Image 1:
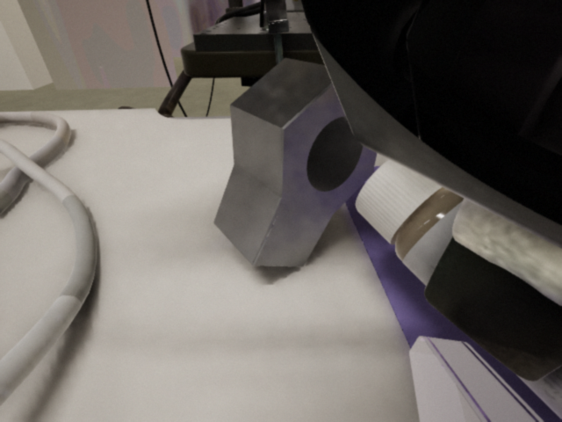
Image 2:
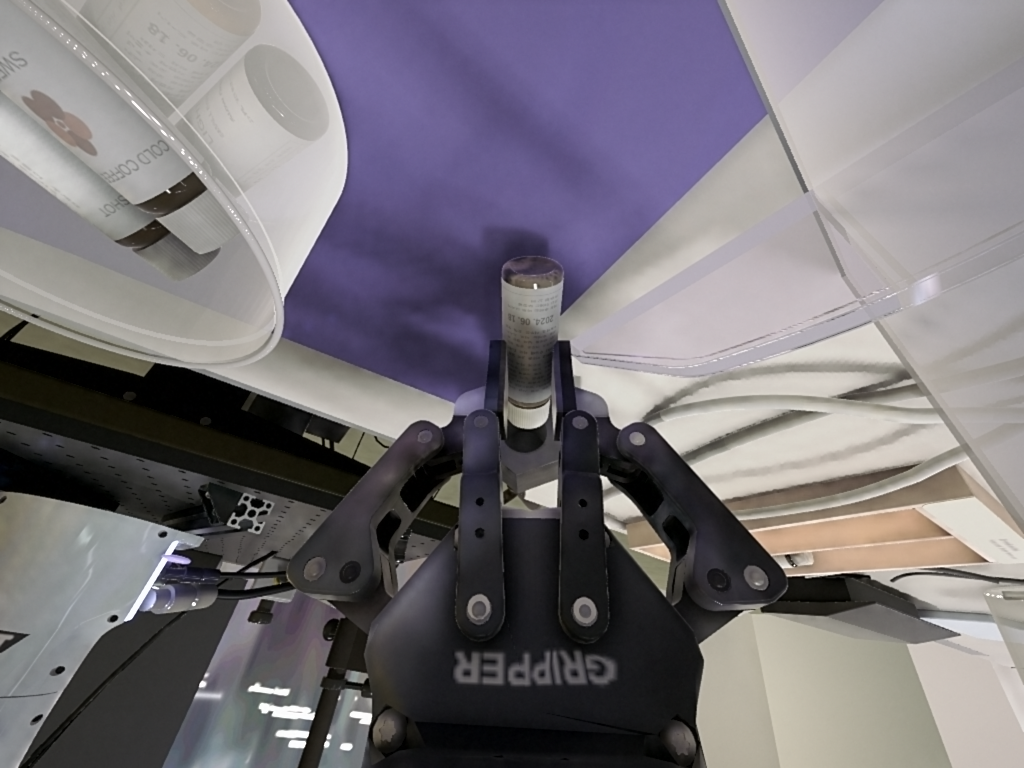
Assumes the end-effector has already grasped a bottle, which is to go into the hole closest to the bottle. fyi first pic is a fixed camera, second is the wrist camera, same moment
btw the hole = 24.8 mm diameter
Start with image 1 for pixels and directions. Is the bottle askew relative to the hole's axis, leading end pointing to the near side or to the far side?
Near side
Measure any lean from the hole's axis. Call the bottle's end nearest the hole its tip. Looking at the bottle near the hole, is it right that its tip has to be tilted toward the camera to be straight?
No
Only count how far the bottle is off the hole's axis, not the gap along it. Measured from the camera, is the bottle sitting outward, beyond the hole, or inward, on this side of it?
Inward
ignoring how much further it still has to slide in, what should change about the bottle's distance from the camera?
make it farther
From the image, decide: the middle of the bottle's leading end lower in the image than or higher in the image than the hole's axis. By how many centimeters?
0.1 cm lower
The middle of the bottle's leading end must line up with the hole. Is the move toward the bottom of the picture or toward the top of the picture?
Up
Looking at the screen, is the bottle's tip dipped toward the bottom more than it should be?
No
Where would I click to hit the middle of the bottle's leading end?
(383, 181)
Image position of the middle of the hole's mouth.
(336, 156)
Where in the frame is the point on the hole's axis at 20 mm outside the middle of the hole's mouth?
(388, 180)
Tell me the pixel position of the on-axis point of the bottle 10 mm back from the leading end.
(411, 205)
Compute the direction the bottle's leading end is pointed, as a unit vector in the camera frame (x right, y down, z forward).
[-0.57, -0.67, 0.48]
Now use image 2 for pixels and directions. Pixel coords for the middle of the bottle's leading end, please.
(527, 414)
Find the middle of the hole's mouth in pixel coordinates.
(524, 432)
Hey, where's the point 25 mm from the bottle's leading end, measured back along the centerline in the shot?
(528, 375)
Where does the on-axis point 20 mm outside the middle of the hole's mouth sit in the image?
(523, 413)
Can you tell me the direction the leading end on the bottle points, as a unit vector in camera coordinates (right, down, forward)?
[0.00, 0.78, 0.63]
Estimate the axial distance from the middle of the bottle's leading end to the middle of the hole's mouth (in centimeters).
2.0
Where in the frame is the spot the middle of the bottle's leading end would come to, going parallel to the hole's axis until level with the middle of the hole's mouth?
(527, 432)
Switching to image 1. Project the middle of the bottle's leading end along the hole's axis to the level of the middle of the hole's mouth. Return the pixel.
(332, 157)
